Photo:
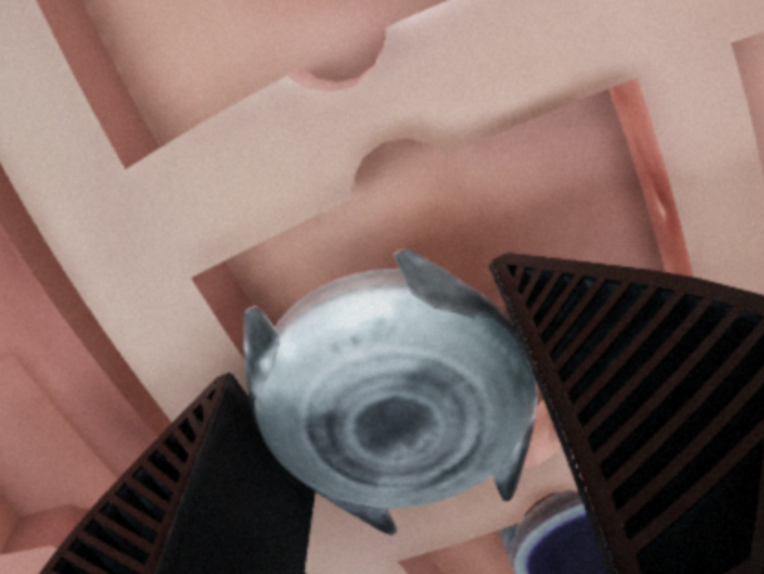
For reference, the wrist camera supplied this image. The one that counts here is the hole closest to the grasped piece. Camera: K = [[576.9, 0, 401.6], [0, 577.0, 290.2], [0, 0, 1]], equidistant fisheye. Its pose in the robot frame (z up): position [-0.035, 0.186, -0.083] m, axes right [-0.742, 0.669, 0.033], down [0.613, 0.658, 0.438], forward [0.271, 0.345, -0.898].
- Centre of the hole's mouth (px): (477, 327)
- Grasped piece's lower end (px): (394, 385)
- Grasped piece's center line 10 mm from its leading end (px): (396, 428)
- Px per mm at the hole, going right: 5.8
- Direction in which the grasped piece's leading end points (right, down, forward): [-0.04, -0.47, 0.88]
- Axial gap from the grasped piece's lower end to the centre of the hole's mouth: 11.7 mm
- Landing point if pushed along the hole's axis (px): (392, 346)
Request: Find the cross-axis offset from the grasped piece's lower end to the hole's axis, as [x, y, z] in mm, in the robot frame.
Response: [-13.1, 7.1, 0.0]
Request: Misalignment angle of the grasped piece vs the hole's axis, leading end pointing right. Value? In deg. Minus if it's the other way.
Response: 0
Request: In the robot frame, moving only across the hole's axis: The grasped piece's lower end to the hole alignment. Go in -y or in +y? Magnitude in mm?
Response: 7.1 mm +y
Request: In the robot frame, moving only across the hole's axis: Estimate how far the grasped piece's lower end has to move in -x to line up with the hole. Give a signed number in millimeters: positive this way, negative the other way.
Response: 13.1
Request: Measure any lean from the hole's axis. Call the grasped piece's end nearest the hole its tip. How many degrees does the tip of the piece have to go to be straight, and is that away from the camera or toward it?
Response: 2°, away from the camera
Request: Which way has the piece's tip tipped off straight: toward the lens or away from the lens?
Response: Toward the lens, by 2°.
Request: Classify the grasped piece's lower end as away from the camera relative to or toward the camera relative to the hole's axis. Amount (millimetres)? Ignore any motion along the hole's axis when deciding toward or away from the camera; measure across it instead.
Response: 1.0 mm away
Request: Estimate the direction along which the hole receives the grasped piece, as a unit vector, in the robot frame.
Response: [0.00, 0.00, -1.00]
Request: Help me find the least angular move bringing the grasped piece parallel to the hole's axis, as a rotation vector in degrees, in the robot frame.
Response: [2, -1, 0]
